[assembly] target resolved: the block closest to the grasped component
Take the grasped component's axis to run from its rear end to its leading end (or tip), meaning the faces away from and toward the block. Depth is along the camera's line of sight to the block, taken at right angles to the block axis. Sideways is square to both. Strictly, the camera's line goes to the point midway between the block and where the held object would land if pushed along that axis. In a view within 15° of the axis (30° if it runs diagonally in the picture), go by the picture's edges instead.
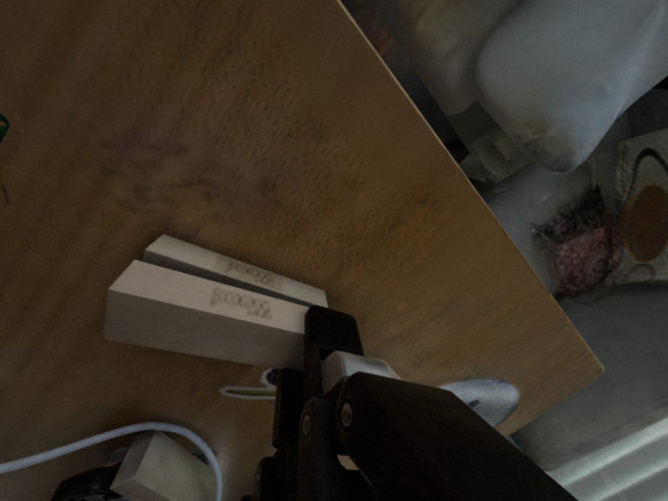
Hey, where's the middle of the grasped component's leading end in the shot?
(237, 310)

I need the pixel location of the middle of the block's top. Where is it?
(237, 305)

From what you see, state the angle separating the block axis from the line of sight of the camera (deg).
39°

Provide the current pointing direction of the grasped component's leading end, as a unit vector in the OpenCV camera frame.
[-0.12, -0.56, 0.82]

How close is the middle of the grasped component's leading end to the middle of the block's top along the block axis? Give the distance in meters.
0.0034 m

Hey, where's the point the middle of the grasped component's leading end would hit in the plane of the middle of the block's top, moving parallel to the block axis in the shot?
(238, 304)

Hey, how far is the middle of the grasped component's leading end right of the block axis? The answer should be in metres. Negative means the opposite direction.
0.0004

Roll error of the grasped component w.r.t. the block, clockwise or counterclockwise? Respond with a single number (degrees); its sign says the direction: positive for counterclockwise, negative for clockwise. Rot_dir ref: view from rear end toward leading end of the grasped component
1

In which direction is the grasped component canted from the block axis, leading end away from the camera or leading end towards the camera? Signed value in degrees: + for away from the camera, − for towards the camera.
-8

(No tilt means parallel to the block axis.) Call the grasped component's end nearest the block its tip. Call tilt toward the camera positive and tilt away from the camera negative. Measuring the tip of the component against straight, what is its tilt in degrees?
+8°
